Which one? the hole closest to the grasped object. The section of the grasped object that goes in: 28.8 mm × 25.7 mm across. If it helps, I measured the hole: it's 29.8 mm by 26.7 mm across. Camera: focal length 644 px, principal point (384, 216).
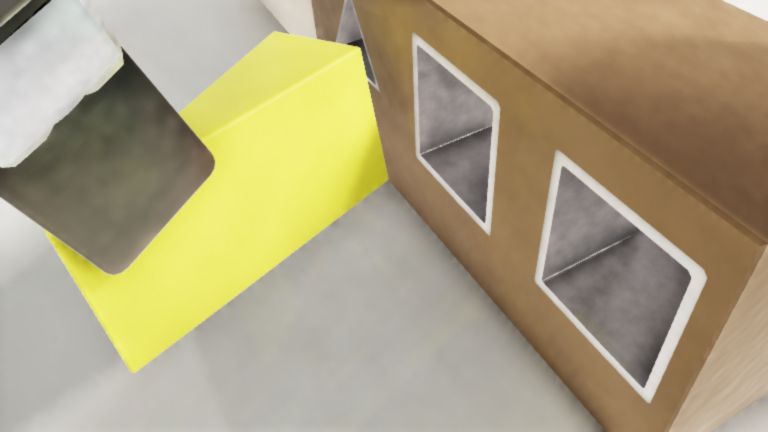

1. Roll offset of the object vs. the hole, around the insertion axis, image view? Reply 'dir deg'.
ccw 12
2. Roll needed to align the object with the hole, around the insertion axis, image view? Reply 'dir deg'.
cw 12
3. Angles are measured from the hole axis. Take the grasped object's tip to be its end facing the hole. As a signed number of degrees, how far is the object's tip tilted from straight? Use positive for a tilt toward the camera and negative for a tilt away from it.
-16°
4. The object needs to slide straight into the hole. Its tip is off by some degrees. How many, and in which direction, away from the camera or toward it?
16 degrees, away from the camera.
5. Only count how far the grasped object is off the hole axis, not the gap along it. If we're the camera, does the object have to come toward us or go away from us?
toward us
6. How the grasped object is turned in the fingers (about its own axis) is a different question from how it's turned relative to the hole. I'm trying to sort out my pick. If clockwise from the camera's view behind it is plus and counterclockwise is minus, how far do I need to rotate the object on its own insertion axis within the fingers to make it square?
8°
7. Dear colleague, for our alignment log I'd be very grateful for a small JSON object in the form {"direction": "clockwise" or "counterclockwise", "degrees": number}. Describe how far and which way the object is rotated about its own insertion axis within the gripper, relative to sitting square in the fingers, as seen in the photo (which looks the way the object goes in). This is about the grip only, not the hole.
{"direction": "counterclockwise", "degrees": 8}
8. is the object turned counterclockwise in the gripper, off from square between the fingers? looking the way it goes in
yes
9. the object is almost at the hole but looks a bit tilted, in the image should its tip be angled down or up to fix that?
its tip should be angled down.
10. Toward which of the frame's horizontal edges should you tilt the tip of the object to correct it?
Toward the bottom edge
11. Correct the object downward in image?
Yes
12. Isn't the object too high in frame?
Yes
